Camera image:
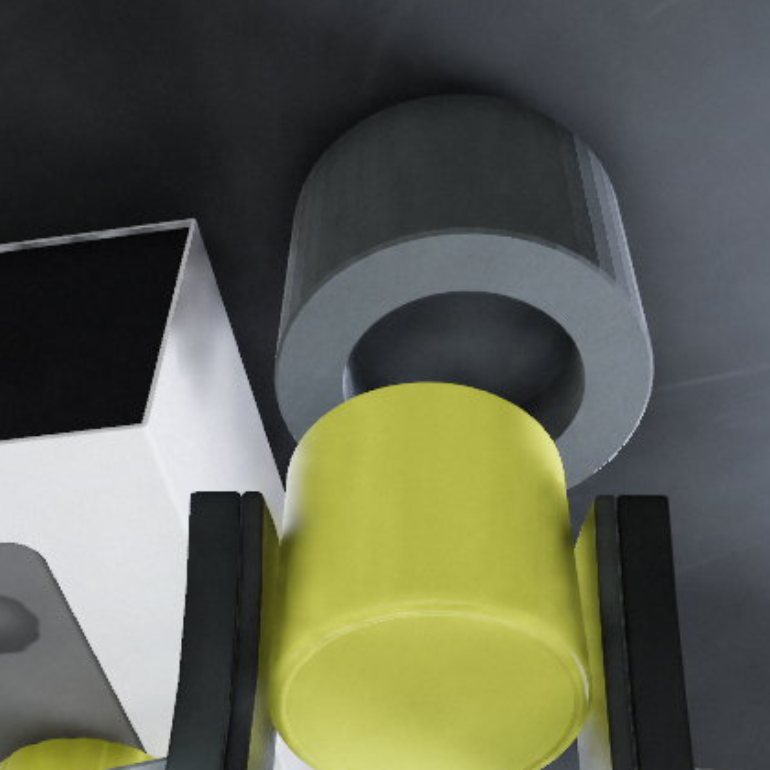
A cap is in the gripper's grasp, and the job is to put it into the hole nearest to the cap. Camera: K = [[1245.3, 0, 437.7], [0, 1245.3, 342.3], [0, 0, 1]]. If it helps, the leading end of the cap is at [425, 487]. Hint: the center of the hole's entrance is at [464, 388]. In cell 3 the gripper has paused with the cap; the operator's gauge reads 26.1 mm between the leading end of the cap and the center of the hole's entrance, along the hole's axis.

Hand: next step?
Shift the cap 5.0 mm right and 8.5 mm farther from the camera. Then push it straight in.
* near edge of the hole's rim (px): [462, 290]
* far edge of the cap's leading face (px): [430, 580]
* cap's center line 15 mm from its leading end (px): [427, 592]
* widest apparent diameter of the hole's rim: 242 px
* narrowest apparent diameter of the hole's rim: 182 px
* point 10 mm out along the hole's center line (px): [467, 441]
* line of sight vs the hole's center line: 41°
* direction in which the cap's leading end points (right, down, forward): [-0.02, -0.61, 0.79]
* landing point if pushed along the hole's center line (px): [423, 338]
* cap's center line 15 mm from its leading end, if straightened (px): [427, 594]
